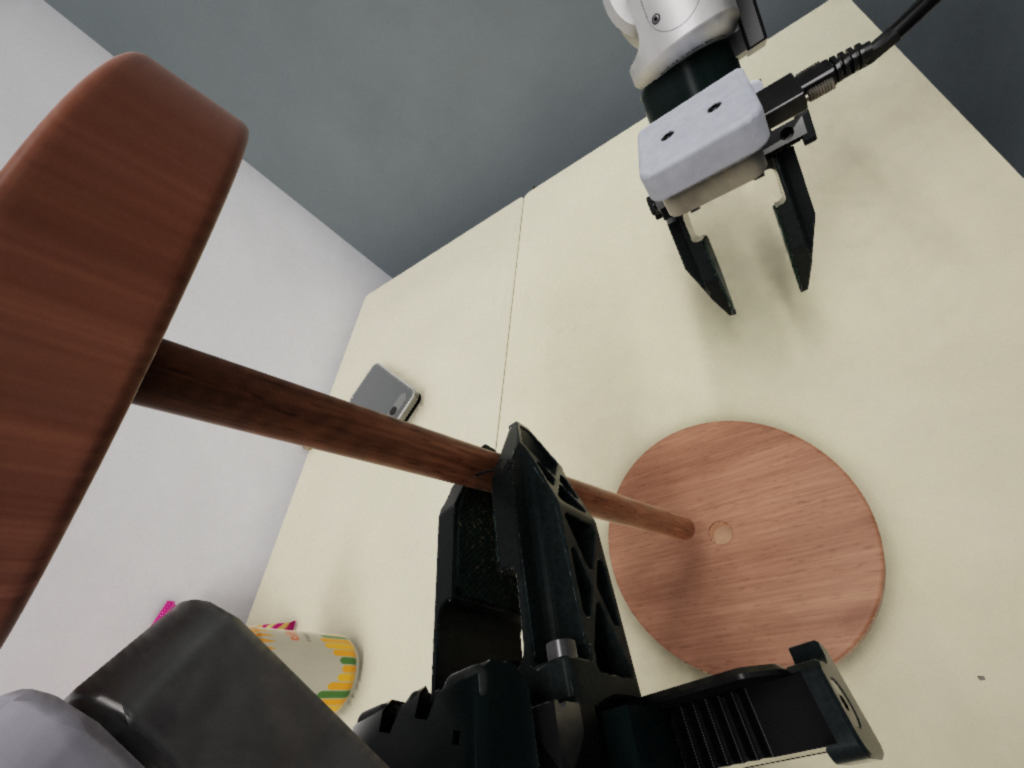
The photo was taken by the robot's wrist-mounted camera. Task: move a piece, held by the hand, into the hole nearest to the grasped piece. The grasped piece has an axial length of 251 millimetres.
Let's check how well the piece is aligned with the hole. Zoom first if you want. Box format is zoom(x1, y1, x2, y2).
zoom(640, 500, 760, 620)
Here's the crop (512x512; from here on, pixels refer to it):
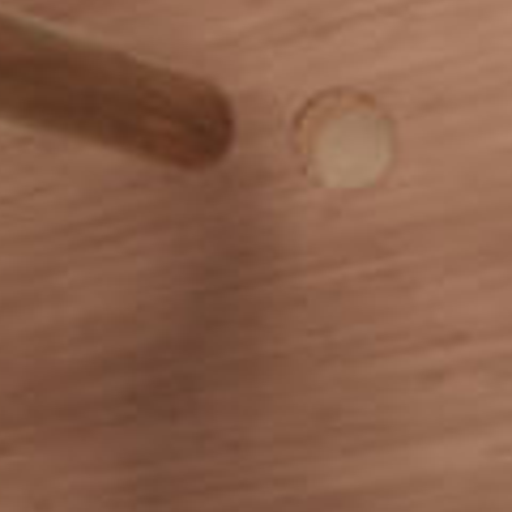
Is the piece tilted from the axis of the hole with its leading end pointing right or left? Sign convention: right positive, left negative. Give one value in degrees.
5
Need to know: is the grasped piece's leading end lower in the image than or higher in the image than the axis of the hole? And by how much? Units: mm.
4.4 mm lower
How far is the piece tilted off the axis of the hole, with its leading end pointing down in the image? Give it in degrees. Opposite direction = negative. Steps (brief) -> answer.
Leading end at (188, 121)
30 mm back along its center line: (87, 92)
If it were straight, that would be at (100, 57)
The difference has a component of 30.4 px down in the image
At about 8.78 px/mm, that's 30.4 / 8.78 = 3.5 mm
Its tail end leans asin(3.5 / 30) = 7° that way, so its leading end points up in the image
Answer: -7
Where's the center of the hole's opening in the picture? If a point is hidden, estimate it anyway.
(342, 139)
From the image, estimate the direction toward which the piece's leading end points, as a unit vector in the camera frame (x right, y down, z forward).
[0.66, 0.34, 0.67]
